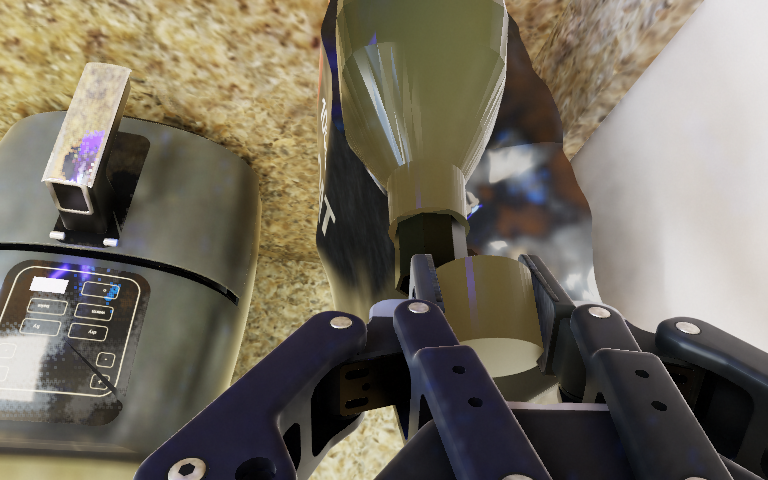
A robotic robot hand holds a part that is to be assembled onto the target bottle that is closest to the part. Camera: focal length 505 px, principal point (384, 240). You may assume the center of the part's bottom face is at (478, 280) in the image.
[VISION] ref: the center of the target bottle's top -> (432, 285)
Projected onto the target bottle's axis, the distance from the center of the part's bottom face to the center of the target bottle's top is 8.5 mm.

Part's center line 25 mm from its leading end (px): (486, 358)
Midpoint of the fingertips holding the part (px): (471, 279)
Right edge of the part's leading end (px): (530, 277)
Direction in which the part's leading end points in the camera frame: [0.01, -0.83, 0.55]
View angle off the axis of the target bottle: 62°
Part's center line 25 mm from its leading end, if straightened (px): (487, 358)
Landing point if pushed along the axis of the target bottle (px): (475, 257)

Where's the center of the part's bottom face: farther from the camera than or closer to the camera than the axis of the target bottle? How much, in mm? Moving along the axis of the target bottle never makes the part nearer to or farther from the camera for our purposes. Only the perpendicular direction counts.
Closer, 16.6 mm

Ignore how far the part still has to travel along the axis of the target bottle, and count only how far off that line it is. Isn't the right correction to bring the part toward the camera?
No
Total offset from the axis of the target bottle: 22.4 mm
